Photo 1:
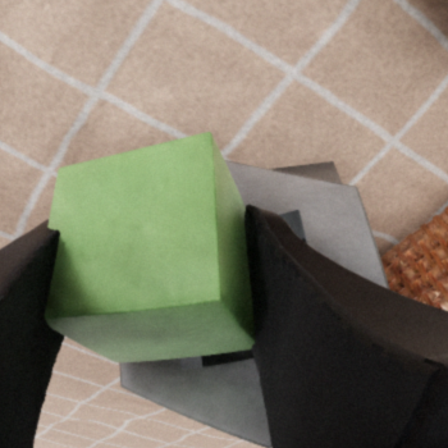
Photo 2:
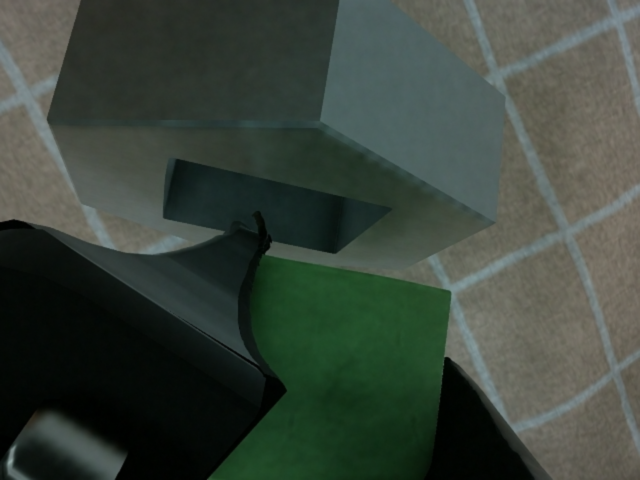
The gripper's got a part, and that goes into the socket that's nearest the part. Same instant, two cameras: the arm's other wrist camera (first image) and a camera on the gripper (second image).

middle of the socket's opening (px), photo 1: (243, 289)
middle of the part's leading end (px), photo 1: (185, 290)
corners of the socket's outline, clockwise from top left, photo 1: (168, 241), (299, 209), (330, 341), (181, 370)
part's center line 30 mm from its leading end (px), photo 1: (132, 233)
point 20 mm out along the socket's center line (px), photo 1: (224, 264)
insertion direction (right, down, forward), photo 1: [0.29, 0.57, 0.77]
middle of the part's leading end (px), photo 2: (323, 275)
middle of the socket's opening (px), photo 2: (265, 213)
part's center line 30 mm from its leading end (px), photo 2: (297, 446)
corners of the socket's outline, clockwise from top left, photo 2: (165, 156), (394, 208), (335, 254), (162, 218)
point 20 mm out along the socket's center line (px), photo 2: (245, 322)
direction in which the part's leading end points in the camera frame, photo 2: [0.15, -0.97, 0.19]
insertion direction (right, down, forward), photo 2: [0.15, -0.95, 0.27]
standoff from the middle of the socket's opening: 9 mm
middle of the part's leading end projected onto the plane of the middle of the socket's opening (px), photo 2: (330, 227)
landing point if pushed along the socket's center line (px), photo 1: (196, 300)

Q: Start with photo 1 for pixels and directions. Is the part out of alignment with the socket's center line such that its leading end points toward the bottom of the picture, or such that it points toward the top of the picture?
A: down

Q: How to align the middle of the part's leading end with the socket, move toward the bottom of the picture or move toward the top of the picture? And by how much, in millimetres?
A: up, 2 mm

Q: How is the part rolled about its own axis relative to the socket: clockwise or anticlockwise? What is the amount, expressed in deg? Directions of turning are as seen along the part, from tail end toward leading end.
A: clockwise, 3 deg

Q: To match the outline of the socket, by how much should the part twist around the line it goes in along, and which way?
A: Anticlockwise, 3°.

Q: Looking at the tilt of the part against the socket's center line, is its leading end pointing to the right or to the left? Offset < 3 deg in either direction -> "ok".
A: ok

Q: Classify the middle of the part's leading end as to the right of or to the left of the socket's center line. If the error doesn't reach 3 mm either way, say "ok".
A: left

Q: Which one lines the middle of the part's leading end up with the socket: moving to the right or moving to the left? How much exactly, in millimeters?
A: right, 12 mm
